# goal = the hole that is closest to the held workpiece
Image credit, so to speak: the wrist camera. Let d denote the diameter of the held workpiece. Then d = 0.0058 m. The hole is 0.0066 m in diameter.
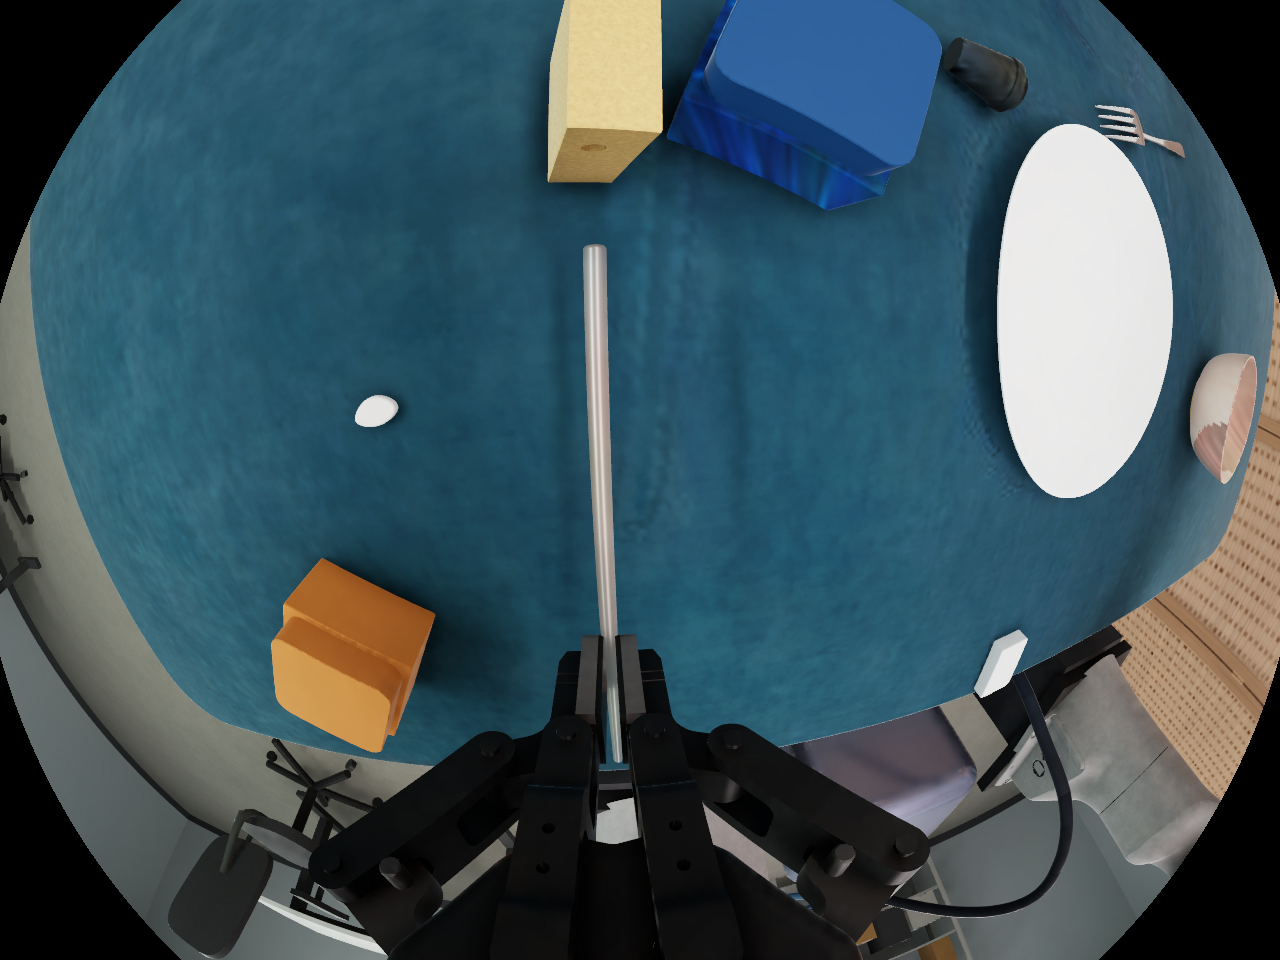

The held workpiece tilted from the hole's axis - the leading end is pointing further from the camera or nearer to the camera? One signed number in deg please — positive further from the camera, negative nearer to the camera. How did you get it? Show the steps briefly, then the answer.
Leading end at [594, 245]
50 mm back along its center line: [599, 437]
If it were straight, that would be at [598, 431]
The difference has a component of 6.5 px nearer to the camera
At about 1.15 px/mm, that's 6.5 / 1.15 = 5.7 mm
Its tail end leans asin(5.7 / 50) = 7° that way, so its leading end points further from the camera
Final answer: 7
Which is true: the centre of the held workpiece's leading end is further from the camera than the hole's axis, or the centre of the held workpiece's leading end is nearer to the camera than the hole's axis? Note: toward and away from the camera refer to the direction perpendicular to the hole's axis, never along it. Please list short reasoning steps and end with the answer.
Leading end at [594, 245], hole at [593, 148]
Gap along the axis ≈ 27.5 mm
Pushed straight in, it lands at [594, 146]
Its miss has a component of 1.9 px nearer to the camera
Scale that way ≈ 1.11 px/mm
Offset = 1.9 / 1.11 = 1.7 mm
Final answer: nearer
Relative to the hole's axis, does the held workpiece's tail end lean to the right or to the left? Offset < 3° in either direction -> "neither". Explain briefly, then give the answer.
Leading end at [594, 245]
50 mm back along its center line: [599, 437]
If it were straight, that would be at [598, 431]
The difference has a component of 0.5 px to the right
At about 3.71 px/mm, that's 0.5 / 3.71 = 0.1 mm
Its tail end leans asin(0.1 / 50) = 0° that way
Final answer: neither
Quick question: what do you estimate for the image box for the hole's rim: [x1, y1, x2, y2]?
[580, 144, 606, 151]
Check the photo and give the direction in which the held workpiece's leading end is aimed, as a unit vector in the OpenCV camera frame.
[-0.02, -0.95, -0.30]
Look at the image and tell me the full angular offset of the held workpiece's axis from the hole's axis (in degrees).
7
